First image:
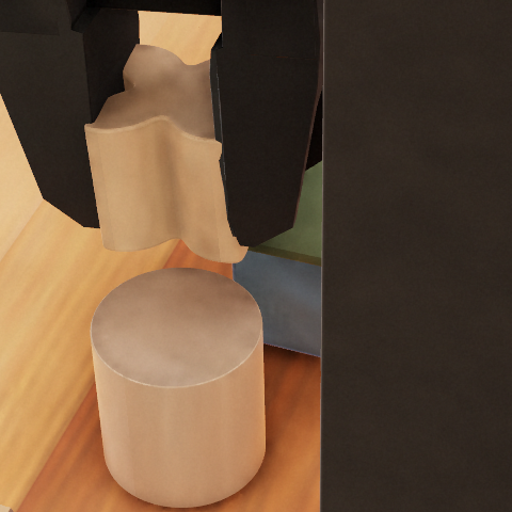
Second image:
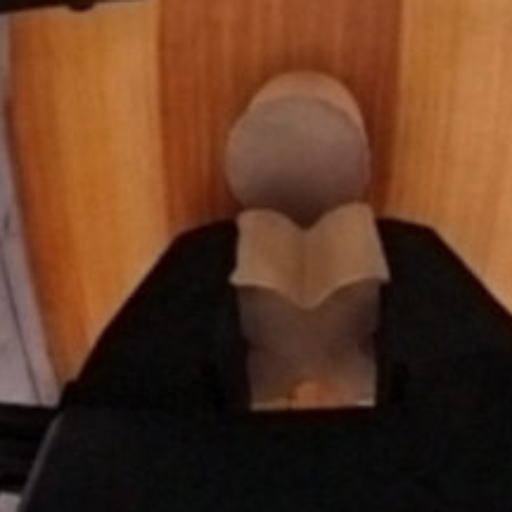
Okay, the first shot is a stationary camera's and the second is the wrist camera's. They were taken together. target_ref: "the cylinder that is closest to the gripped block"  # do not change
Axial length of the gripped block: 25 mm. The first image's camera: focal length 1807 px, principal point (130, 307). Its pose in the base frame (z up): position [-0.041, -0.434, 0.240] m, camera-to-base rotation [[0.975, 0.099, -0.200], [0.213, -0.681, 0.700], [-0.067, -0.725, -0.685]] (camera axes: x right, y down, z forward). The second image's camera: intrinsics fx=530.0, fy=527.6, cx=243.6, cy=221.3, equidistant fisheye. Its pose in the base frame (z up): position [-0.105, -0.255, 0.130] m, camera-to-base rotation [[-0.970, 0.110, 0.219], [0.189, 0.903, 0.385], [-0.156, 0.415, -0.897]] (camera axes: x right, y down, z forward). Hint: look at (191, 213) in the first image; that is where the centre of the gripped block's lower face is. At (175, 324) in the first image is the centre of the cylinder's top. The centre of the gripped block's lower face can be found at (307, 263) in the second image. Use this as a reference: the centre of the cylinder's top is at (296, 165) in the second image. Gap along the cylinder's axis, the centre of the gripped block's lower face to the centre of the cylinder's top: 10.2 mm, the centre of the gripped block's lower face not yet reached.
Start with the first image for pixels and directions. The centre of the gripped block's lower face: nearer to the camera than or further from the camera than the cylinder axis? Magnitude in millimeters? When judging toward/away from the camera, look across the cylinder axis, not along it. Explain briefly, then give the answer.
The first image: leading end at (191, 213), cylinder at (175, 324)
The second image: leading end at (307, 263), cylinder at (296, 165)
Let g be the gap along the axis, d the offset away from the first image's camera, and s the offset to the right in the first image
s ≈ 3.7 mm
In the first image it looks 18.5 mm out along the axis: 0.72 g + 0.69 d - 0.01 s = 18.5
In the second image it looks 5.7 mm across the axis (right is positive): 0.55 d - 0.84 s = 5.7
Solving: g = 10.4 mm, d = 16.0 mm
Final answer: 16.0 mm further
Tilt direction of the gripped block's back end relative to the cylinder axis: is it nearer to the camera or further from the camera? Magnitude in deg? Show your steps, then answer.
Leading end at (191, 213)
20 mm back along its center line: (179, 116)
If it were straight, that would be at (185, 119)
The difference has a component of 3.6 px further from the camera
At about 3.78 px/mm, that's 3.6 / 3.78 = 1.0 mm
Its back end leans asin(1.0 / 20) = 3° that way, so its leading end points nearer to the camera
Final answer: 3° further
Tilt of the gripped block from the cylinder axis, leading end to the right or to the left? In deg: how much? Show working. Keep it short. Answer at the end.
Leading end at (191, 213)
20 mm back along its center line: (179, 116)
If it were straight, that would be at (185, 119)
The difference has a component of 5.7 px to the left
At about 6.18 px/mm, that's 5.7 / 6.18 = 0.9 mm
Its back end leans asin(0.9 / 20) = 3° that way, so its leading end points to the right
Final answer: 3° right
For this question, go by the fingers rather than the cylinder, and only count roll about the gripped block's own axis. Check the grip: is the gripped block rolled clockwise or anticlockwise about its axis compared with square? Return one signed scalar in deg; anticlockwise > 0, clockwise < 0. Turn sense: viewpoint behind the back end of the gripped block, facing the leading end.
0
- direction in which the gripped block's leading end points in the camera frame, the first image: [0.11, 0.75, 0.65]
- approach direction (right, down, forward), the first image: [0.07, 0.73, 0.69]
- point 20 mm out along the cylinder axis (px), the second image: (288, 204)
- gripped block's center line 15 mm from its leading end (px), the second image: (307, 309)
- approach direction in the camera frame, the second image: [0.16, -0.41, 0.90]
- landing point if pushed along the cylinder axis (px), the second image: (309, 239)
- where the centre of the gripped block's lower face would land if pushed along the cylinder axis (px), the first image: (193, 258)
